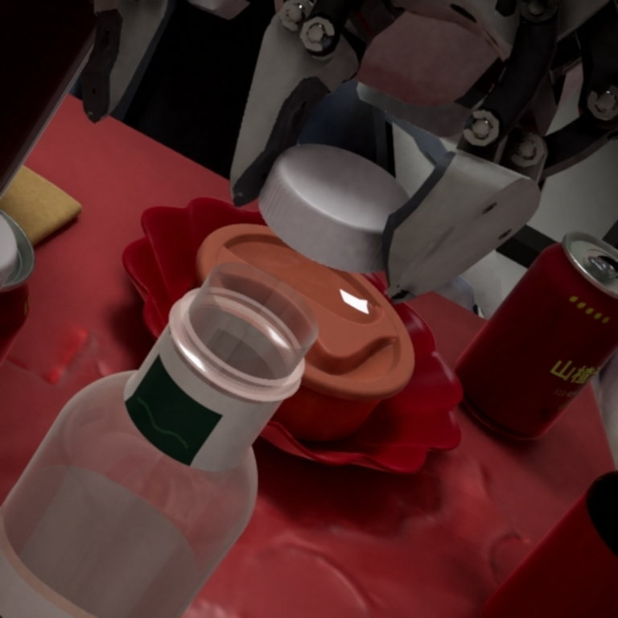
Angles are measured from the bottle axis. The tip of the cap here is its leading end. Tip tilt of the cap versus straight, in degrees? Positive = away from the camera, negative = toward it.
+4°

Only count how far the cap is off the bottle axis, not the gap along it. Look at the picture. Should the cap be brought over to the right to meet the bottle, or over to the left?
left

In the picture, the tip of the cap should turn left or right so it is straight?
left

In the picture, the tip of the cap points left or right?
right

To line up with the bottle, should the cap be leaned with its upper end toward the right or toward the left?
Its upper end should be leaned toward the right.

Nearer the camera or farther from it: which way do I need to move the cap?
Farther from it.
